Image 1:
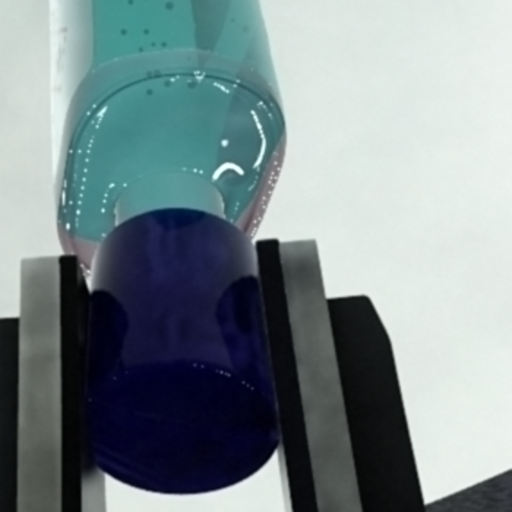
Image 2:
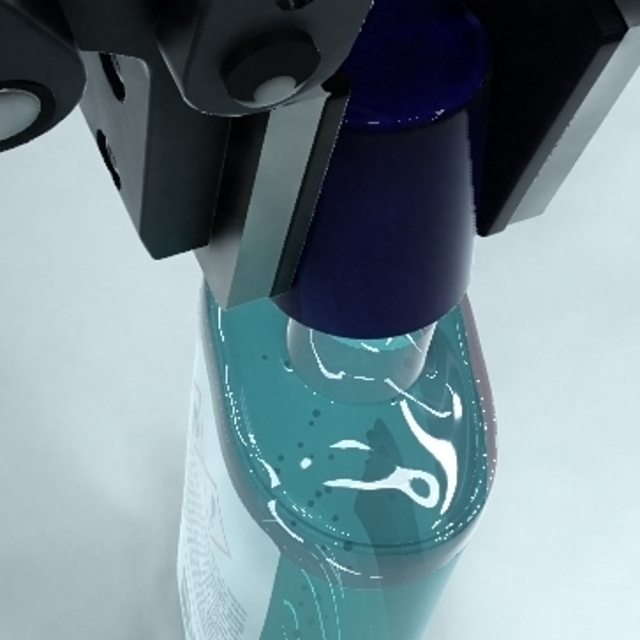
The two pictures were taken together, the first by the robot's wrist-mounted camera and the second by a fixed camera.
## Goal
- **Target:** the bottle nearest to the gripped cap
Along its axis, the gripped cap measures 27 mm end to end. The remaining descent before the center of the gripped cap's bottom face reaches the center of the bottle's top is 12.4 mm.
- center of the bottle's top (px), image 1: (168, 209)
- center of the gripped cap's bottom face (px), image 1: (176, 271)
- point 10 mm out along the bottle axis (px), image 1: (174, 266)
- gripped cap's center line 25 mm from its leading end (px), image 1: (178, 421)
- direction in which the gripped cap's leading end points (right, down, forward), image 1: [0.06, -0.60, 0.80]
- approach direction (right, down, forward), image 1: [-0.02, -0.75, 0.67]
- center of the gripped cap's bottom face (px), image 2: (365, 261)
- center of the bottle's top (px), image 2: (356, 344)
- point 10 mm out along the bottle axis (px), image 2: (369, 293)
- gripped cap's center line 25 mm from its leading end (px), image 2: (363, 59)
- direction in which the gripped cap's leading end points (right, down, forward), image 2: [-0.12, 0.58, 0.80]
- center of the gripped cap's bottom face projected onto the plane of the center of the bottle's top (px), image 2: (349, 327)
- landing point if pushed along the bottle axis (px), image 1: (168, 198)

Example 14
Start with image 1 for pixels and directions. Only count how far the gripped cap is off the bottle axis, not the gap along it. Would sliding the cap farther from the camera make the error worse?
No

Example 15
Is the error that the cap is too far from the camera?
No

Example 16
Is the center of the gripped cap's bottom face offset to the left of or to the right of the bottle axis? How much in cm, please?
right, 0.02 cm

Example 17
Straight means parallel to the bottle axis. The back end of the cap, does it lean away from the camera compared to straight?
No

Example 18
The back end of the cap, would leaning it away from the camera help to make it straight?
Yes

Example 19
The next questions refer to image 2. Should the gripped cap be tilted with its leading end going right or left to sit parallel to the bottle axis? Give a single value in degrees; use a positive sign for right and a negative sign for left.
-10
